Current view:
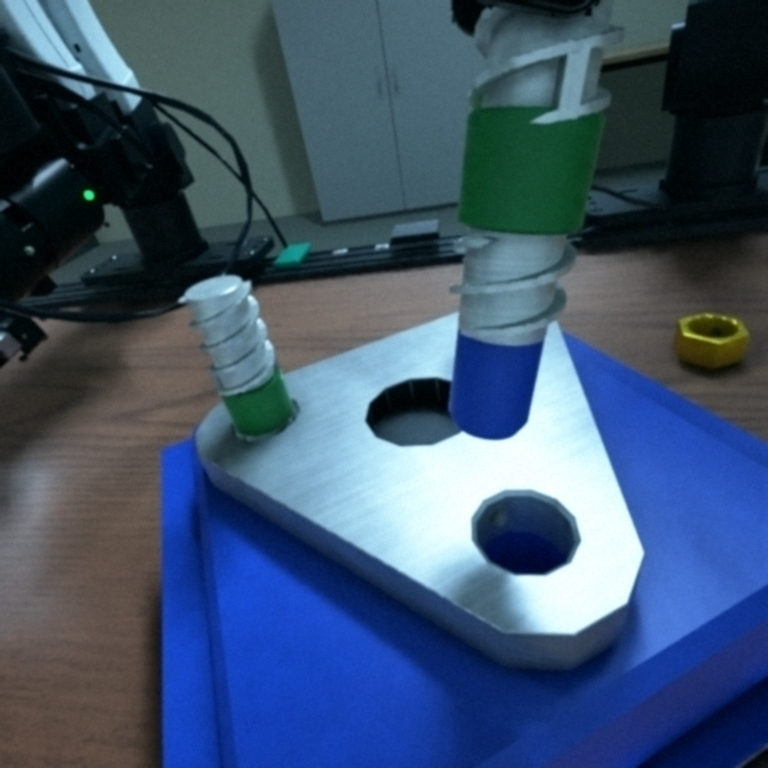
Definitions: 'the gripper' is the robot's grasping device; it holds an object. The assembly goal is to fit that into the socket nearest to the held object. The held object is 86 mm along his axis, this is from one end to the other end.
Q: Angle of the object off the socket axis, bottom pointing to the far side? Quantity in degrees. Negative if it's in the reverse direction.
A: -10.5

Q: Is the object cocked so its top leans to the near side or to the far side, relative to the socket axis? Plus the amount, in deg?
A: 10.5° to the far side

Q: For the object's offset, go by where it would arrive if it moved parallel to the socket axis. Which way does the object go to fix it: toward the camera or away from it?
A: Toward the camera, 5 mm.

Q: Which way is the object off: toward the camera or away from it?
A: Away from the camera, 5 mm.

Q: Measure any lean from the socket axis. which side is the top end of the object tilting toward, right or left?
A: right

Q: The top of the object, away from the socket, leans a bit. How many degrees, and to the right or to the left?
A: 9.8° to the right
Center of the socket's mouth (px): [523, 528]
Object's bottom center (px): [486, 424]
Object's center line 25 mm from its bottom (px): [504, 305]
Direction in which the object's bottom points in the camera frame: [-0.04, 0.89, 0.45]
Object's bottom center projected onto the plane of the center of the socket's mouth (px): [491, 509]
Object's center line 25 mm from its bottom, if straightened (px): [480, 314]
